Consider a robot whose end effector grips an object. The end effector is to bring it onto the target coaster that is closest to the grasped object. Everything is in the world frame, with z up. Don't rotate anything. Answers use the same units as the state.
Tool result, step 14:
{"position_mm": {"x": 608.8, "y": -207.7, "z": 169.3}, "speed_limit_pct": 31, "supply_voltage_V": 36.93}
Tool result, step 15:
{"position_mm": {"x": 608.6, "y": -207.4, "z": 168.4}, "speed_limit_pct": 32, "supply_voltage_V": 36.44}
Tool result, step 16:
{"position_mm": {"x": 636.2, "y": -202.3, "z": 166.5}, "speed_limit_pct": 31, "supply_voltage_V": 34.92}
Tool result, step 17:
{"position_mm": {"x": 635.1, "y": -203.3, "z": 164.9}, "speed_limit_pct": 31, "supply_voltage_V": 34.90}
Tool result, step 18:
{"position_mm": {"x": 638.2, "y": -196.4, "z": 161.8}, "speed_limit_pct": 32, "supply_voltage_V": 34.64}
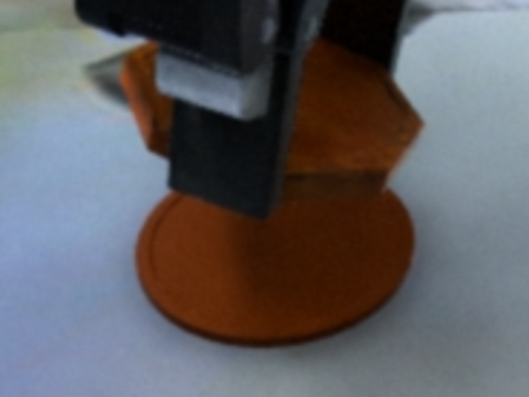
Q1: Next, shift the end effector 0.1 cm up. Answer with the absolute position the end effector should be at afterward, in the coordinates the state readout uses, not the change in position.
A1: {"x": 638.2, "y": -196.4, "z": 162.8}
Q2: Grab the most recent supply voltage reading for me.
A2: 34.64 V
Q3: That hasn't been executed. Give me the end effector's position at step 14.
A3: {"x": 608.8, "y": -207.7, "z": 169.3}
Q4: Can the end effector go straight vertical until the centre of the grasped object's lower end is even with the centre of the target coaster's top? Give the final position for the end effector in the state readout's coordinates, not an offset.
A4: {"x": 638.2, "y": -196.4, "z": 128.6}
